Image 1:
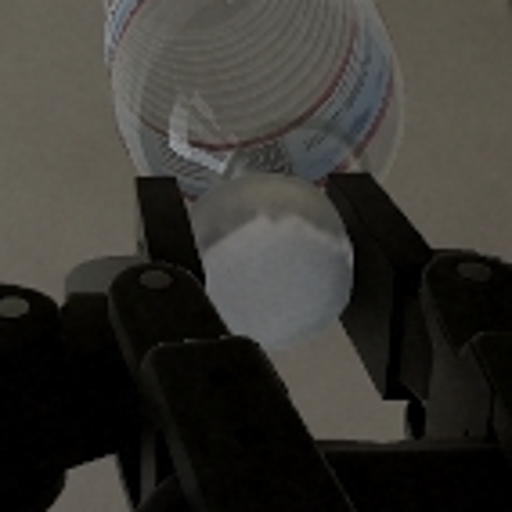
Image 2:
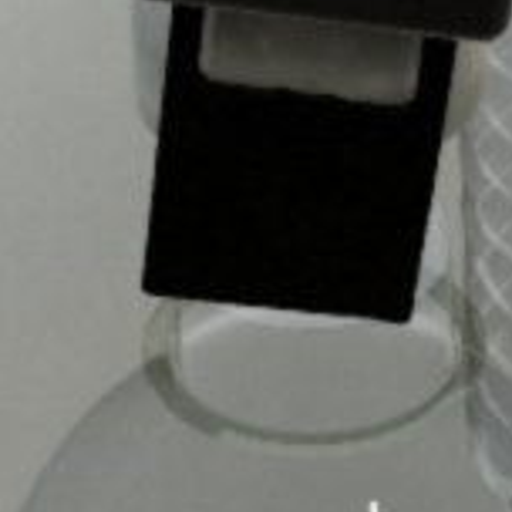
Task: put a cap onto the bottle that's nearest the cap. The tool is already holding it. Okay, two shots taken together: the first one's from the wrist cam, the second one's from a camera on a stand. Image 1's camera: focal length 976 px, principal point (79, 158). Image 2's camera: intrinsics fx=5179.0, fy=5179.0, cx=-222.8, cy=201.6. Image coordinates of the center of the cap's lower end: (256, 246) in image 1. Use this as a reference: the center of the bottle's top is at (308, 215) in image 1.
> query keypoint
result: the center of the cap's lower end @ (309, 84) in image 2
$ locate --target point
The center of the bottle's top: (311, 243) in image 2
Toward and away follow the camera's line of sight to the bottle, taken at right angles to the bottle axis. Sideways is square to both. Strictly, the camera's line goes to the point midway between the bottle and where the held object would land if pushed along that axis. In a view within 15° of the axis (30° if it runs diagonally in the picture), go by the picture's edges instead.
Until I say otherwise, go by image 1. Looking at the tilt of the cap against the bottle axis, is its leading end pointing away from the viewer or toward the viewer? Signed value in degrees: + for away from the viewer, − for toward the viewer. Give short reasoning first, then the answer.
If it were straight, the cap would be seen about 34° from end-on
It's seen about 35° from end-on
Its rear end leans 35 - 34 = 1° away from the viewer, so its leading end points toward the viewer
Answer: -1
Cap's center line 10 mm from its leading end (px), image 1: (268, 280)
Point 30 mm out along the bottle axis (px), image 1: (353, 320)
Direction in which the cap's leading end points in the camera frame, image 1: [-0.03, -0.47, 0.88]
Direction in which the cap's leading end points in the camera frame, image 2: [0.10, 0.80, 0.59]
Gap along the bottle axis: 8.3 mm
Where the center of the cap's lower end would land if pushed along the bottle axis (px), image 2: (311, 168)
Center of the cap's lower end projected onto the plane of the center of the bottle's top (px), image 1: (248, 220)
